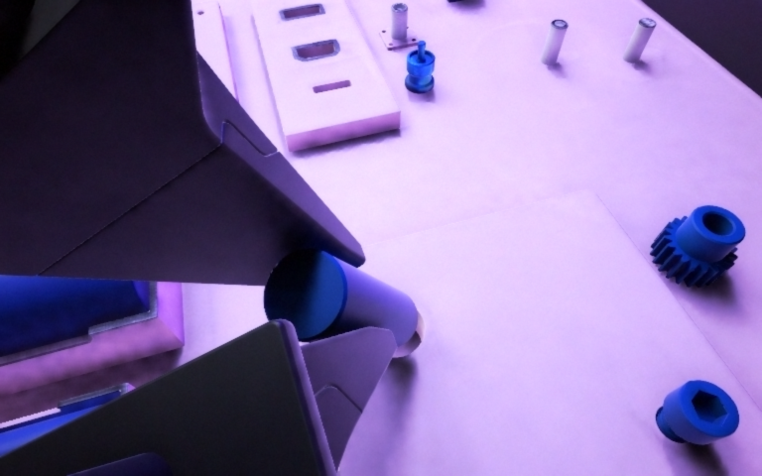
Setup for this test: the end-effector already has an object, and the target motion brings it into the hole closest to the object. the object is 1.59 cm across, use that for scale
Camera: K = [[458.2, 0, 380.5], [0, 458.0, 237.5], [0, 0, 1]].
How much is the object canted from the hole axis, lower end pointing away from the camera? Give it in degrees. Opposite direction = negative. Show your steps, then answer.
Lower end at [389, 318]
30 mm back along its center line: [346, 306]
If it were straight, that would be at [389, 257]
The difference has a component of 41.7 px towards the camera
At about 4.13 px/mm, that's 41.7 / 4.13 = 10.1 mm
Its top leans asin(10.1 / 30) = 20° that way, so its lower end points away from the camera
=> 20
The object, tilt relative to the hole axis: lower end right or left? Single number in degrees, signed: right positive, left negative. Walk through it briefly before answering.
Lower end at [389, 318]
30 mm back along its center line: [346, 306]
If it were straight, that would be at [389, 257]
The difference has a component of 41.2 px left
At about 4.74 px/mm, that's 41.2 / 4.74 = 8.7 mm
Its top leans asin(8.7 / 30) = 17° that way, so its lower end points right
=> 17
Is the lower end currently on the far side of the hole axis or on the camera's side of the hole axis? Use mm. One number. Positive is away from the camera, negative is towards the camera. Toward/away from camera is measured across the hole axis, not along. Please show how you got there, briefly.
Lower end at [389, 318], hole at [394, 327]
Gap along the axis ≈ 8.8 mm
Pushed straight in, it lands at [389, 331]
Its miss has a component of 4.1 px towards the camera
Scale that way ≈ 3.28 px/mm
Offset = 4.1 / 3.28 = 1.2 mm
=> -1.2
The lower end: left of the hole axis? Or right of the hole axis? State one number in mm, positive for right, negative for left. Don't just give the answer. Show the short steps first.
Lower end at [389, 318], hole at [394, 327]
Gap along the axis ≈ 8.8 mm
Pushed straight in, it lands at [389, 331]
Its miss has a component of 4.8 px left
Scale that way ≈ 3.52 px/mm
Offset = 4.8 / 3.52 = 1.4 mm
=> -1.4
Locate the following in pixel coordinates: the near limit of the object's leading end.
[392, 348]
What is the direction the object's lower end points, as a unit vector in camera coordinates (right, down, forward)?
[0.31, 0.25, 0.92]
